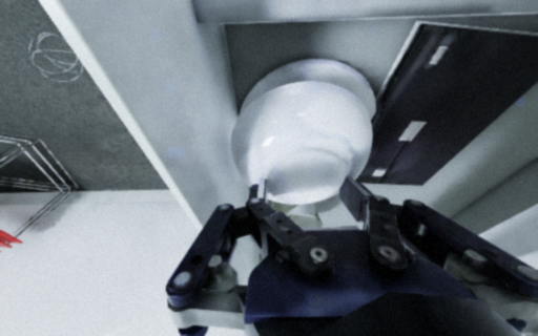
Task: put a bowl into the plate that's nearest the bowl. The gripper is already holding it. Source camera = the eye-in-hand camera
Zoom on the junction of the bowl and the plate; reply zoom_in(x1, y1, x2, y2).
zoom_in(150, 0, 470, 320)
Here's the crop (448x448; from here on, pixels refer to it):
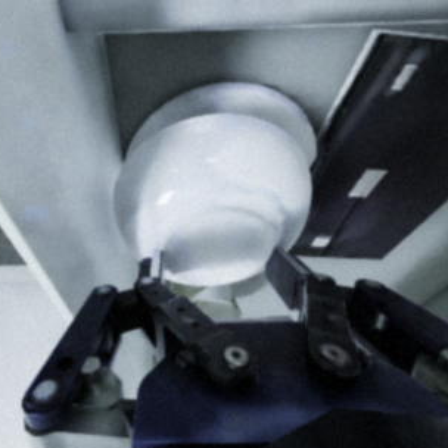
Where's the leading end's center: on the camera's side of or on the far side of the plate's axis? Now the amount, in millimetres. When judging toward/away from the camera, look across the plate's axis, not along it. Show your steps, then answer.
Leading end at (208, 211), plate at (216, 186)
Gap along the axis ≈ 51.6 mm
Pushed straight in, it lands at (201, 170)
Its miss has a component of 18.9 px towards the camera
Scale that way ≈ 0.95 px/mm
Offset = 18.9 / 0.95 = 19.9 mm
=> Camera's side, 19.9 mm
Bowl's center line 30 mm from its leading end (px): (215, 242)
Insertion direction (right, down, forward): [-0.01, -0.73, 0.69]
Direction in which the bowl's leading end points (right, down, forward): [-0.02, -0.72, 0.69]
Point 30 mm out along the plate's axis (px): (221, 208)
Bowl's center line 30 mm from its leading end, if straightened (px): (214, 243)
